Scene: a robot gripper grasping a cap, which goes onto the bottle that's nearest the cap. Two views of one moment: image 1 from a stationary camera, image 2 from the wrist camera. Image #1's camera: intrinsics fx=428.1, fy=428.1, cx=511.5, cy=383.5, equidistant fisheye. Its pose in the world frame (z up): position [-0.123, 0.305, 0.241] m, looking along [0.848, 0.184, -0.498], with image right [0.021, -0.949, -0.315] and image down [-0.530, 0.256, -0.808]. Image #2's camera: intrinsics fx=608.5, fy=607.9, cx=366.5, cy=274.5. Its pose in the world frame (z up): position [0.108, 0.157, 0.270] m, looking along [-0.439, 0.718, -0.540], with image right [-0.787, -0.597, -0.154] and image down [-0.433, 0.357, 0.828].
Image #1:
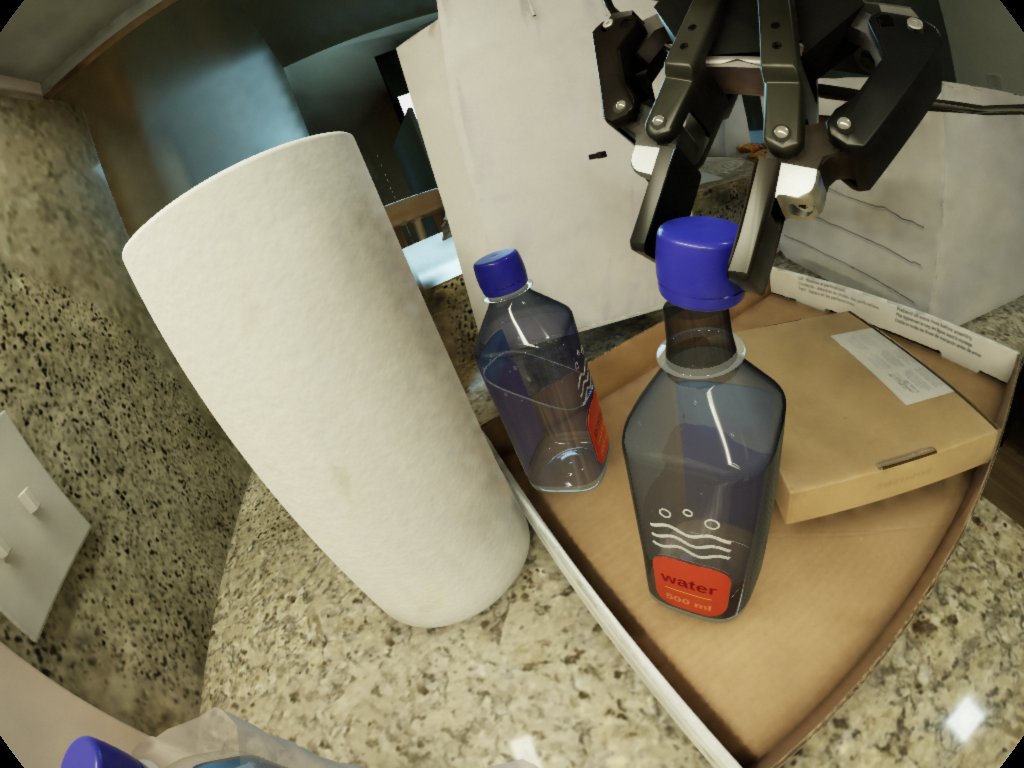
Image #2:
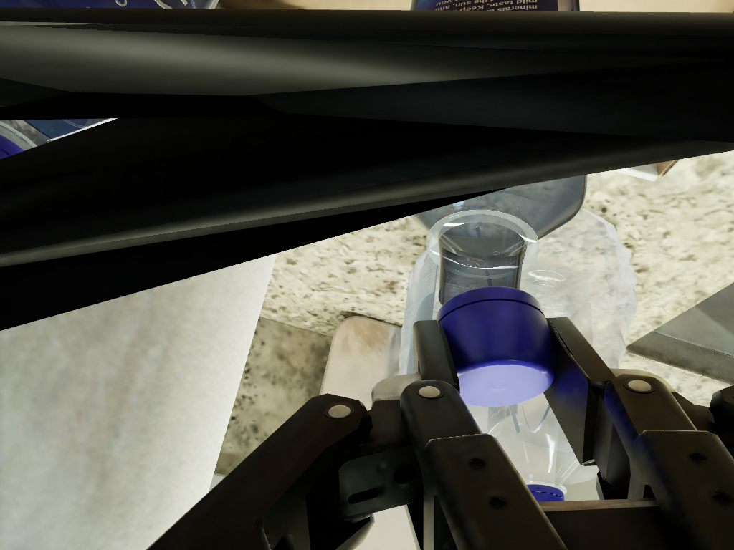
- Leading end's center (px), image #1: (701, 290)
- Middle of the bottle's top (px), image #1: (695, 304)
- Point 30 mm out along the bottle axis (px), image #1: (680, 217)
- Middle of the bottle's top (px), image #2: (478, 299)
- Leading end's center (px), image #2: (487, 314)
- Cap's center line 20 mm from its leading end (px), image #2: (496, 380)
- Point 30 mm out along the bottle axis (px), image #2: (471, 399)
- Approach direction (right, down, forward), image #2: [0.15, -0.83, 0.54]
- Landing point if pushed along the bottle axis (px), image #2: (488, 299)
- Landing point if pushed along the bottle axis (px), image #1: (703, 304)
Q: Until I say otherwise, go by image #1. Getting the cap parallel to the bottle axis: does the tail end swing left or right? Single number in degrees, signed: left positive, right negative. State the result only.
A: 9
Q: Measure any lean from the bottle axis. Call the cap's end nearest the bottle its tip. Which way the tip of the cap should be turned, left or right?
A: It should be turned to the right.
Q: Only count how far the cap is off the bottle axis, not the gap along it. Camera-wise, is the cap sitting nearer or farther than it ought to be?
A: nearer
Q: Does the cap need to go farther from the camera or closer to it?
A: Farther from the camera, by 1.0 mm.
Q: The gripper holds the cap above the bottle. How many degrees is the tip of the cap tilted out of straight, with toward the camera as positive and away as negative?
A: -3°
